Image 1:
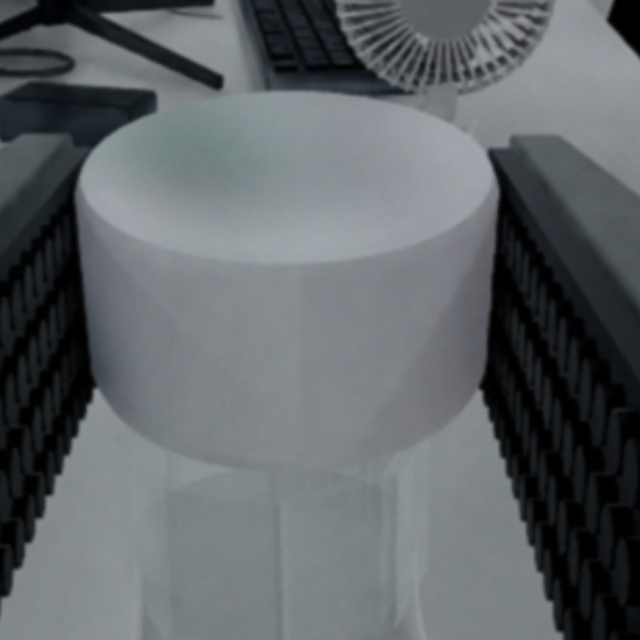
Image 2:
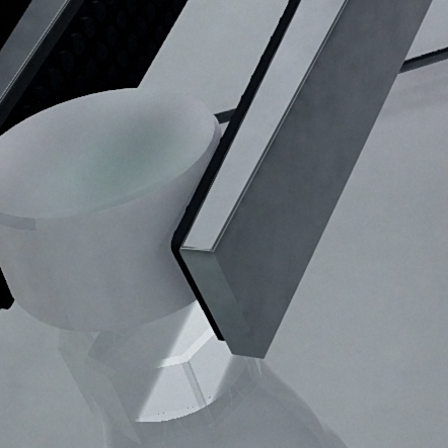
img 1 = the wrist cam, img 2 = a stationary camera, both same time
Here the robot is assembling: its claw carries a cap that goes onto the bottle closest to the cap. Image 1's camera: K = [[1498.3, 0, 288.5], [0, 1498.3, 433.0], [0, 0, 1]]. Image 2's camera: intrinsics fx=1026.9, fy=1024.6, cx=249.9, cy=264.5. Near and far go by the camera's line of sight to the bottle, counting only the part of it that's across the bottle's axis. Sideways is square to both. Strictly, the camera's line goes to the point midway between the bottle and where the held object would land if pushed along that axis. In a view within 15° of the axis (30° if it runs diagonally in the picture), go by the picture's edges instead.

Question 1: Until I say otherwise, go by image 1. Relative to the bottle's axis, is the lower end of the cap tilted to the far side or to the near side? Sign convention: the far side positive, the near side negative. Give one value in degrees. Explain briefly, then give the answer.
If it were straight, the cap would be seen about 66° from end-on
It's seen about 58° from end-on
Its rear end leans 66 - 58 = 8° to the near side, so its lower end points to the far side
So: 8
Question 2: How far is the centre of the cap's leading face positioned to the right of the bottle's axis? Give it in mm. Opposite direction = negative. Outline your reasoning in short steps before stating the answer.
Lower end at (288, 369), bottle at (271, 427)
Gap along the axis ≈ 6.4 mm
Pushed straight on, it lands at (289, 436)
Its miss has a component of 18.0 px right
Scale that way ≈ 11.41 px/mm
Offset = 18.0 / 11.41 = 1.6 mm
So: 1.6
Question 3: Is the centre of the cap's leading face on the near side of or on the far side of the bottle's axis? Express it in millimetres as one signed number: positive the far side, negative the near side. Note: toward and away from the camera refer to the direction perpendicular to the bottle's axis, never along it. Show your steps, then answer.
Image 1: lower end at (288, 369), bottle at (271, 427)
Image 2: lower end at (129, 260), bottle at (147, 301)
Let g be the gap along the axis, d the offset away from image 1's camera, and s the offset to the right in image 1
s ≈ 1.6 mm
In image 1 it looks 5.0 mm out along the axis: 0.9 g + 0.44 d = 5.0
In image 2 it looks 6.3 mm out along the axis: 0.74 g - 0.51 d + 0.44 s = 6.3
Solving: g = 6.4 mm, d = -1.7 mm
So: -1.7
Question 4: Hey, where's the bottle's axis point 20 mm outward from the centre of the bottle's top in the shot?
(267, 209)
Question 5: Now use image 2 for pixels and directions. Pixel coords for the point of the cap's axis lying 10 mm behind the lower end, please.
(110, 201)
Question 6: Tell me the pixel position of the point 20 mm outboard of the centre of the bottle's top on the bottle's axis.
(102, 196)
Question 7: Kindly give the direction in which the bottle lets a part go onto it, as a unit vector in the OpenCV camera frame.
[0.23, 0.70, 0.67]
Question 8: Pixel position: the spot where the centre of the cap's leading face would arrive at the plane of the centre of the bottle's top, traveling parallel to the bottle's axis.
(143, 291)
